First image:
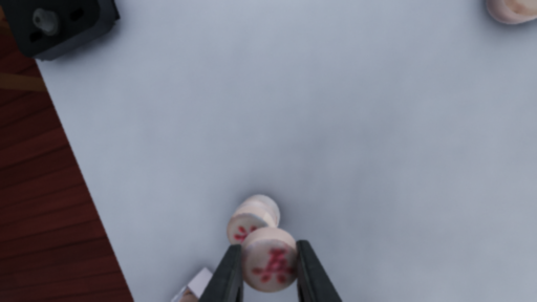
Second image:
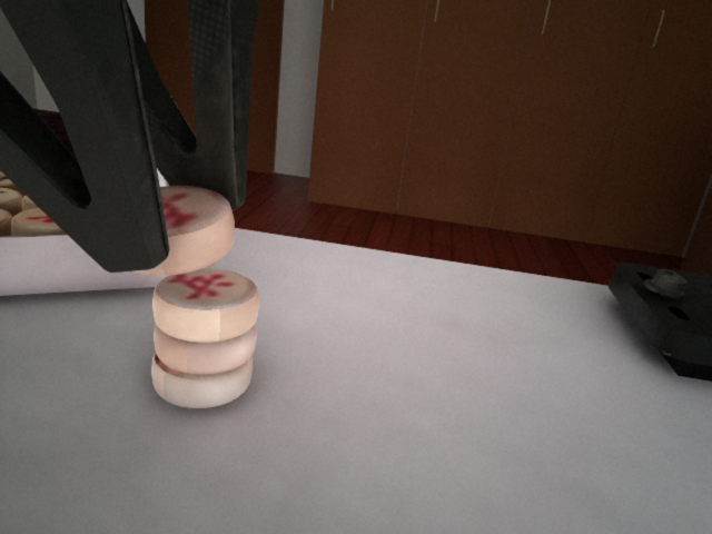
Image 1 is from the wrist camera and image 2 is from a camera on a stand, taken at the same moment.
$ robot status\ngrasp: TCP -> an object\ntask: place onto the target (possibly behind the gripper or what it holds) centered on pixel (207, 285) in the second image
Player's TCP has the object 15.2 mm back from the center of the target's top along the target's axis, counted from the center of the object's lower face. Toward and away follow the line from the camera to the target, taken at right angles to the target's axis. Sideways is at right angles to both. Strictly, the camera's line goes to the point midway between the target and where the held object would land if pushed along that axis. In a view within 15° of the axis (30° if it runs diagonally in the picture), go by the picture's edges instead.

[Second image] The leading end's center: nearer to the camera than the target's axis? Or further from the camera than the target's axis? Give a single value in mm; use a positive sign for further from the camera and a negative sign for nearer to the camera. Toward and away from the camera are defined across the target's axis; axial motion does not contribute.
-12.4
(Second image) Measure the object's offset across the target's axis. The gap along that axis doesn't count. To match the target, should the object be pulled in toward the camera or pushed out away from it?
Pushed out
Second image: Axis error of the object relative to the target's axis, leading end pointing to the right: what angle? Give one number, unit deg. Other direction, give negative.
7
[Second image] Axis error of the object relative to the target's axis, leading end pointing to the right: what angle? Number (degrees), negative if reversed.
7
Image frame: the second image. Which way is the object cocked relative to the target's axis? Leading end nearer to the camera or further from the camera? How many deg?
8° further
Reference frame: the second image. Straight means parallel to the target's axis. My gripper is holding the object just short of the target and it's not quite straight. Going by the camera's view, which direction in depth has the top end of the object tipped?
Toward the camera
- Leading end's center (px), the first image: [269, 251]
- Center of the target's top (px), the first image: [248, 235]
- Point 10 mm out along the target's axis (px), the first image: [242, 246]
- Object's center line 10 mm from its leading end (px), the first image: [269, 267]
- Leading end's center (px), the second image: [175, 247]
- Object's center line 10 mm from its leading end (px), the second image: [168, 207]
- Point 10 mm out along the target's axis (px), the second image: [207, 249]
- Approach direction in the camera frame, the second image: [-0.11, 0.92, 0.37]
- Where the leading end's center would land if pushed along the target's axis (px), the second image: [176, 308]
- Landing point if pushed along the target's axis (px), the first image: [274, 233]
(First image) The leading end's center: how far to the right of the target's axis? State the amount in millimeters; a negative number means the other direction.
12.4
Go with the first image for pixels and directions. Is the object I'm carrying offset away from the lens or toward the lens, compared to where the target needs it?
It's offset toward the lens.
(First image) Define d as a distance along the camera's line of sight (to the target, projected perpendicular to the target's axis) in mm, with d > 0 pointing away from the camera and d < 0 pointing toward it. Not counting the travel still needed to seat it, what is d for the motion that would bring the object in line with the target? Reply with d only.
7.4
